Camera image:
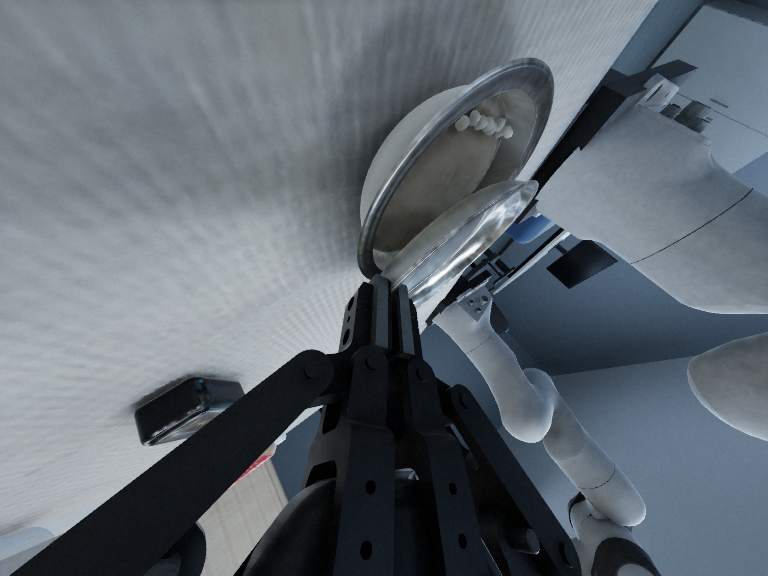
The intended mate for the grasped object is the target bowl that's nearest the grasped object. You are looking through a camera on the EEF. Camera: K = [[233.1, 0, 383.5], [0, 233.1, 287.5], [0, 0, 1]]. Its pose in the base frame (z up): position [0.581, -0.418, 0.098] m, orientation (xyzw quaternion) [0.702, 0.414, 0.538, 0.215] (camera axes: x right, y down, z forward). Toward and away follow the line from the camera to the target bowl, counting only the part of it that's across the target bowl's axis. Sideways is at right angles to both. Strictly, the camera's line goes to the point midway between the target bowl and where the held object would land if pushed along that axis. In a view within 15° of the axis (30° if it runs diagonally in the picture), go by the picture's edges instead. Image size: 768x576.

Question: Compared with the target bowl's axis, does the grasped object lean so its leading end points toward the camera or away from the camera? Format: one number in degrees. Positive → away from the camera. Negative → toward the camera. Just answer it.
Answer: -5

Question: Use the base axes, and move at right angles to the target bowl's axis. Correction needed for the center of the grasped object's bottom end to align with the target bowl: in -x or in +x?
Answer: -x

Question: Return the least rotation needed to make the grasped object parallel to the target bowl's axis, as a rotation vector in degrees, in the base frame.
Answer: [2, -4, 0]

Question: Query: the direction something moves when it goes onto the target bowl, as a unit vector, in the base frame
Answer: [0.00, 0.00, -1.00]

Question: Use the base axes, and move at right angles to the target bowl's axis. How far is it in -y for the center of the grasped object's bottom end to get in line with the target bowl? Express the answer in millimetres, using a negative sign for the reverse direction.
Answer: -21.6

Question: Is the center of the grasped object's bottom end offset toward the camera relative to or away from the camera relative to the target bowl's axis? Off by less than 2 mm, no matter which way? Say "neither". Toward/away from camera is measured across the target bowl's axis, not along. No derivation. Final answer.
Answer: Away

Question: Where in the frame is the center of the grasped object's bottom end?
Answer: (429, 257)

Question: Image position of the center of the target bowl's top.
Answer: (452, 208)

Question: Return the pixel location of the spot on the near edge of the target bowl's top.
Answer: (415, 140)

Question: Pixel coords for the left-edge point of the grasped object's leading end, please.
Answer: (374, 308)

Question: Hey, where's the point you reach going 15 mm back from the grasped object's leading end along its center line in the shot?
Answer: (443, 272)

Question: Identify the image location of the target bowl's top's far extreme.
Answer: (467, 235)

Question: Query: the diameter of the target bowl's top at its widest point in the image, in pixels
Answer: 278 px

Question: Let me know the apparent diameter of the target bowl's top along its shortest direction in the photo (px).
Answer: 102 px

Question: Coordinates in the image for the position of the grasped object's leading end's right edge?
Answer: (497, 193)

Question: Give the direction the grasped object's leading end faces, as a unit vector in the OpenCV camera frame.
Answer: [-0.61, -0.75, 0.25]

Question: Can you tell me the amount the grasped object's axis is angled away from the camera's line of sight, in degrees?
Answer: 77°

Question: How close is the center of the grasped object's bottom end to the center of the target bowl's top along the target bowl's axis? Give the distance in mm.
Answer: 8.3 mm

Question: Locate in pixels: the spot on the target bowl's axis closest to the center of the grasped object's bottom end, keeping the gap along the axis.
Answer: (461, 216)

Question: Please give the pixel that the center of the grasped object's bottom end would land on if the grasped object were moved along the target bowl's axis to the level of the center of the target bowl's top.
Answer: (422, 248)

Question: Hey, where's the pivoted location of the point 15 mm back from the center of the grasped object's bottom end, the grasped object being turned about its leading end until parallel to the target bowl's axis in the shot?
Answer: (443, 272)
